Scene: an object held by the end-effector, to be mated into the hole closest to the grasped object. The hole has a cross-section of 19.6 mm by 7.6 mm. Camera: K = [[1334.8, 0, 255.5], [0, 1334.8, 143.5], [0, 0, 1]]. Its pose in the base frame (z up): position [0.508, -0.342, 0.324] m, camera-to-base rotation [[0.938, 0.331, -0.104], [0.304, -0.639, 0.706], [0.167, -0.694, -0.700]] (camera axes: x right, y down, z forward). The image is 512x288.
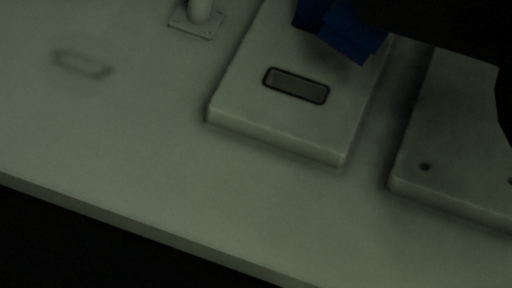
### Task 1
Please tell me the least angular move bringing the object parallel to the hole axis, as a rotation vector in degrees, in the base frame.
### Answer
[-6, -13, 0]

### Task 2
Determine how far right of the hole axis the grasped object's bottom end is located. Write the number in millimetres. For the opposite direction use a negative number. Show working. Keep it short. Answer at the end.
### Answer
Leading end at (342, 45), hole at (296, 85)
Gap along the axis ≈ 24.8 mm
Pushed straight in, it lands at (327, 99)
Its miss has a component of 33.9 px right
Scale that way ≈ 2.88 px/mm
Offset = 33.9 / 2.88 = 11.8 mm
Answer: 11.8

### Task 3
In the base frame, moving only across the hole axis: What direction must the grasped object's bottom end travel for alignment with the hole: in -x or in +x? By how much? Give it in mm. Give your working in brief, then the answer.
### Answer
Move right ≈ -11.8 mm, along [0.99, 0.10, 0.00]
Move away from the camera ≈ 2.4 mm, along [-0.10, 0.99, 0.00]
x: -11.8 × 0.99 + 2.4 × -0.1 = -11.9 mm
Answer: -x, 11.9 mm

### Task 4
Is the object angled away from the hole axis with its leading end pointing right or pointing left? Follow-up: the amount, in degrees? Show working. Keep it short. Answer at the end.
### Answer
Leading end at (342, 45)
10 mm back along its center line: (354, 27)
If it were straight, that would be at (349, 23)
The difference has a component of 6.2 px right
At about 3.05 px/mm, that's 6.2 / 3.05 = 2.0 mm
Its back end leans asin(2.0 / 10) = 12° that way, so its leading end points left
Answer: left, 12 deg

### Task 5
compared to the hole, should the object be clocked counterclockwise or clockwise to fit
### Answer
counterclockwise

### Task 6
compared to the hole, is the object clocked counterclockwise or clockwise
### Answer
clockwise

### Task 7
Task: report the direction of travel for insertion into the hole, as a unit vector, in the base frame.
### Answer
[0.00, 0.00, -1.00]

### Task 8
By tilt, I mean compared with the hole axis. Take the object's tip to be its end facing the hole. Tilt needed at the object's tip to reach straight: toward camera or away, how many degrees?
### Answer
Toward, 8°

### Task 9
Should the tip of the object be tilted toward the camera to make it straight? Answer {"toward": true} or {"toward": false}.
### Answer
{"toward": true}

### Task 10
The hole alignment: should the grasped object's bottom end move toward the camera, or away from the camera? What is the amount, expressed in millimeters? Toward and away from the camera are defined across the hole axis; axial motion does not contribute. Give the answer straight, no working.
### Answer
away, 2.4 mm

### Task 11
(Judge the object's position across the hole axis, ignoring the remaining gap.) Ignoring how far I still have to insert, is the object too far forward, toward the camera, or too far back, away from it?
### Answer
It's too far forward.

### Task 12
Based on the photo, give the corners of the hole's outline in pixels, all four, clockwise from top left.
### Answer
(272, 70), (325, 88), (319, 101), (266, 83)

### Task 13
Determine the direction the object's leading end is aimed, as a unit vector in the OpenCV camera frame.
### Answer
[-0.33, 0.53, 0.78]

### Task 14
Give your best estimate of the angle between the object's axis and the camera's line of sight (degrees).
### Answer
44 deg

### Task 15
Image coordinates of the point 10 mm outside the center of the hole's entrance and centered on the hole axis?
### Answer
(301, 64)

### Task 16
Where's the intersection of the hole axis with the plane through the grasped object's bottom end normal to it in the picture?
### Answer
(310, 32)
